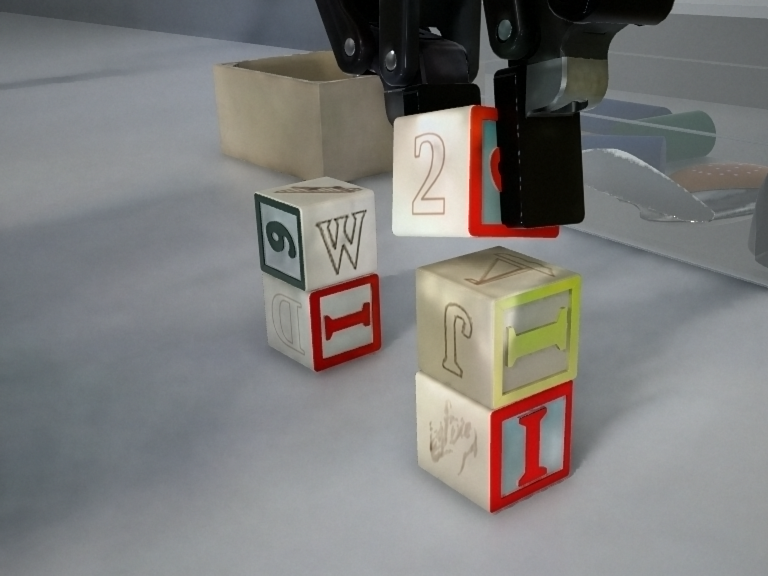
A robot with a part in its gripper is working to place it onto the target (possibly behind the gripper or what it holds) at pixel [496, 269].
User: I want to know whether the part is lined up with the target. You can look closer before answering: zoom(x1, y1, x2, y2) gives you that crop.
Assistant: zoom(330, 50, 660, 380)
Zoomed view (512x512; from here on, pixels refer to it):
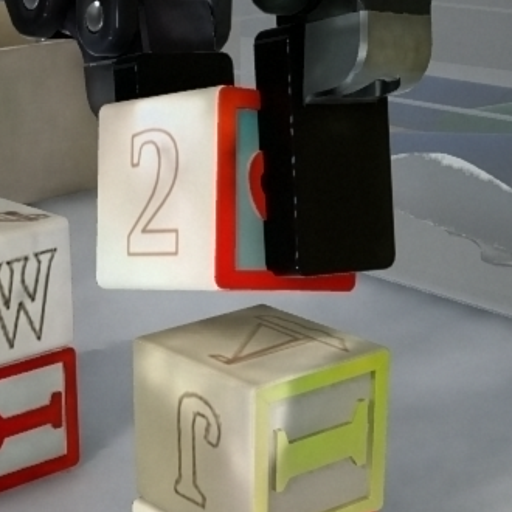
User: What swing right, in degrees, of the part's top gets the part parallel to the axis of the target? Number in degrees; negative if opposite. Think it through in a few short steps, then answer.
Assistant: Leading end at (223, 290)
30 mm back along its center line: (227, 103)
If it were straight, that would be at (223, 105)
The difference has a component of 3.5 px right
At about 6.38 px/mm, that's 3.5 / 6.38 = 0.5 mm
Its top leans asin(0.5 / 30) = 1° that way, so its leading end points left
Answer: -1
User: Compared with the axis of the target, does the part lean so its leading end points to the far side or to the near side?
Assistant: near side
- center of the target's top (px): (259, 341)
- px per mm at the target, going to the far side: 2.0
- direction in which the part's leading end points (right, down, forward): [-0.02, 1.00, 0.05]
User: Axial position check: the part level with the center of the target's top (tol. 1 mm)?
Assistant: no
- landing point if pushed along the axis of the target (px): (223, 345)
